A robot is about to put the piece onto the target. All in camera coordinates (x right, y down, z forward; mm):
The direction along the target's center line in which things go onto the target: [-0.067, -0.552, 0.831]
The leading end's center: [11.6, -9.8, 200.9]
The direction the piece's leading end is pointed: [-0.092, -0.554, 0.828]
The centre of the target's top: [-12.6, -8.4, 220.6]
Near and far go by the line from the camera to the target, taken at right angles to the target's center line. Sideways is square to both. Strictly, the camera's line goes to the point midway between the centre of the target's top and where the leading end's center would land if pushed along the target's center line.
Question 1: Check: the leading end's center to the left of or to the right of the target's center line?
Right

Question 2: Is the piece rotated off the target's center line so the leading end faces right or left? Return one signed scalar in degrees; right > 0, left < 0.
-1

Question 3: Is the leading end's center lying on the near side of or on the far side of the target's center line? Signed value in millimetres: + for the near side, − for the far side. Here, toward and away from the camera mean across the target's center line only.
9.6
